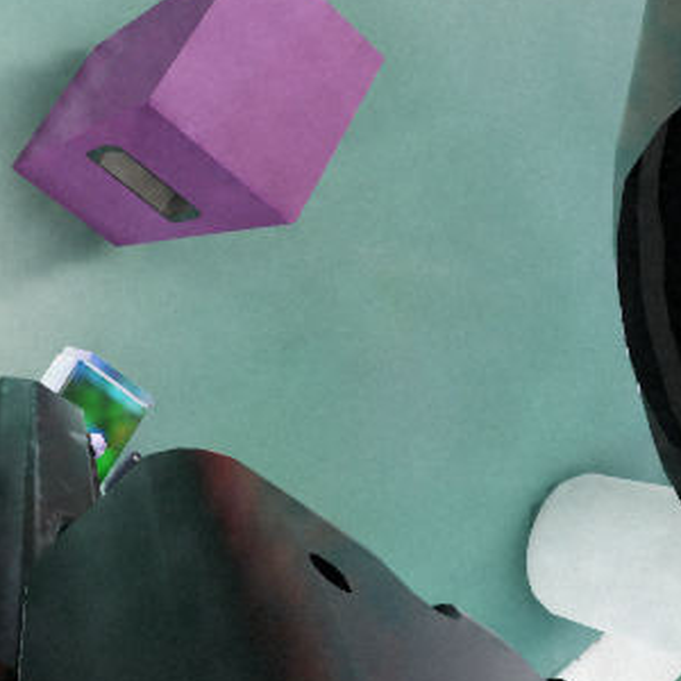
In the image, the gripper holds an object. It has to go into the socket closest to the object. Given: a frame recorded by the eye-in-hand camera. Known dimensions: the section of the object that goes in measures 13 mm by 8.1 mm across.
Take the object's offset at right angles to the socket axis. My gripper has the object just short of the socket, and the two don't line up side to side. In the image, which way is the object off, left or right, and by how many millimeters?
Right, 10 mm
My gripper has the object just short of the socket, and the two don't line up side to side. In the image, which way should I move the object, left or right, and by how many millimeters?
Left, 10 mm
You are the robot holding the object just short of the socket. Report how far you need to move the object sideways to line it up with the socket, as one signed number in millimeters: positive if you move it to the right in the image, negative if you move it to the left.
-10 mm
